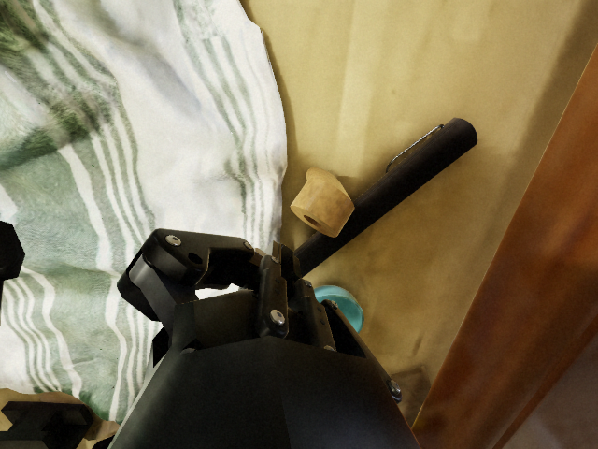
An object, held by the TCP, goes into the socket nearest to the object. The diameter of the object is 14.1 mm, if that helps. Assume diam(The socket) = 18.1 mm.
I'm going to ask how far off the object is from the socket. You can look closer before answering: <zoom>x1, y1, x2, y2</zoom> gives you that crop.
<zoom>250, 180, 350, 280</zoom>
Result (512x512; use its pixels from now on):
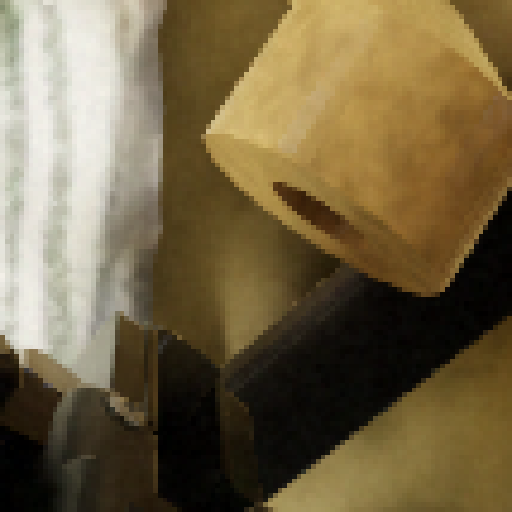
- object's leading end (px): (186, 346)
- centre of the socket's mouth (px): (320, 216)
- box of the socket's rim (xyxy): [271, 181, 370, 250]
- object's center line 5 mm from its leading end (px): (168, 374)
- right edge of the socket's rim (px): (369, 249)
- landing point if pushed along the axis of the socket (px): (291, 190)
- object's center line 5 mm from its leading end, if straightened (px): (167, 374)
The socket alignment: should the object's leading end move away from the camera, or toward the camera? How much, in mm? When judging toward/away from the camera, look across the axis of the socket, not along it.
Can't tell exactly from this view: somewhere between 7 mm toward and 8 mm away. I'd look again from closer, or from another side.
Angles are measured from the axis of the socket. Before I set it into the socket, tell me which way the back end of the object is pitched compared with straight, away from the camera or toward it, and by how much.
Toward the camera by 5.7°
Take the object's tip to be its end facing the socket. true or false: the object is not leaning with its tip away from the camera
false
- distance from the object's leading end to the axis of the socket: 7 mm
